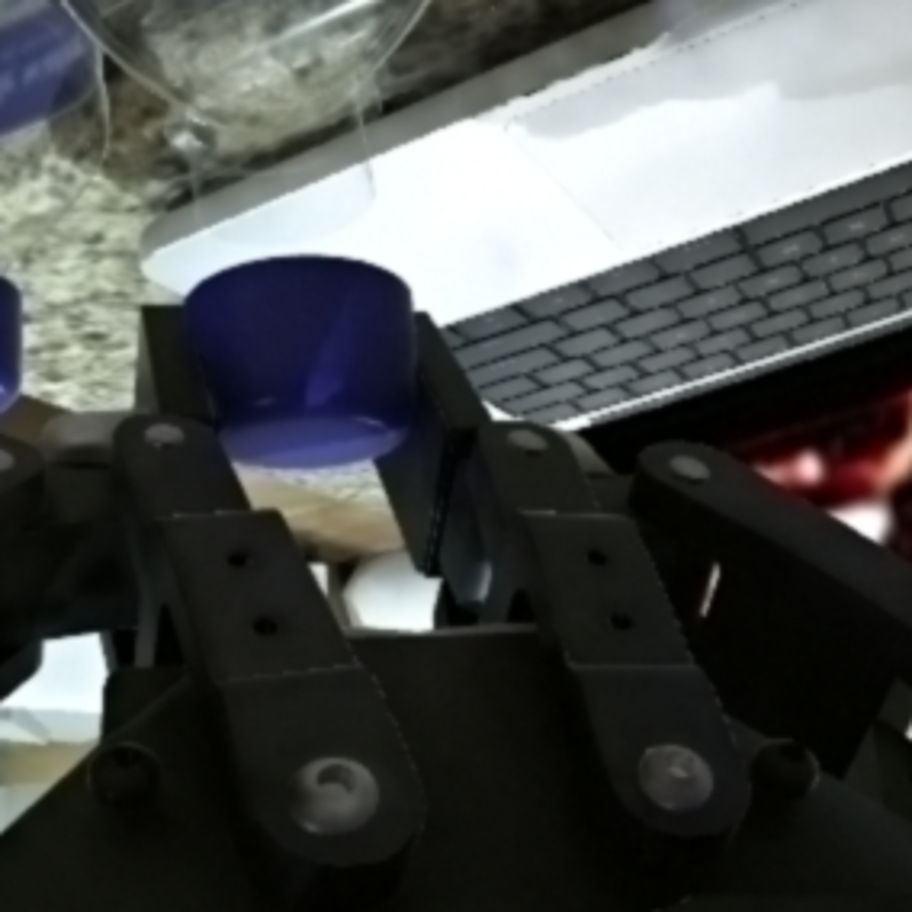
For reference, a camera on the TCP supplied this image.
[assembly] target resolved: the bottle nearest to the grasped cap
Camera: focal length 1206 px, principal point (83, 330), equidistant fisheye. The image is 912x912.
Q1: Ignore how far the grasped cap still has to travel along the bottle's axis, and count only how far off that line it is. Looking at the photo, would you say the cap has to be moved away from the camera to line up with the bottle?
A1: No
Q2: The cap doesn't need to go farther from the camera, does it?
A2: No, it doesn't.
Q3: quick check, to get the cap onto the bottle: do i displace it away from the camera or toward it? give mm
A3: toward the camera, 2.1 mm
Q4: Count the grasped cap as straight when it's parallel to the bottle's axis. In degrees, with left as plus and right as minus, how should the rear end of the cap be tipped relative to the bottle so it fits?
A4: -4.1°
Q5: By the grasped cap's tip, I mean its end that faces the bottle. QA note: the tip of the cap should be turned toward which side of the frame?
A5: Left
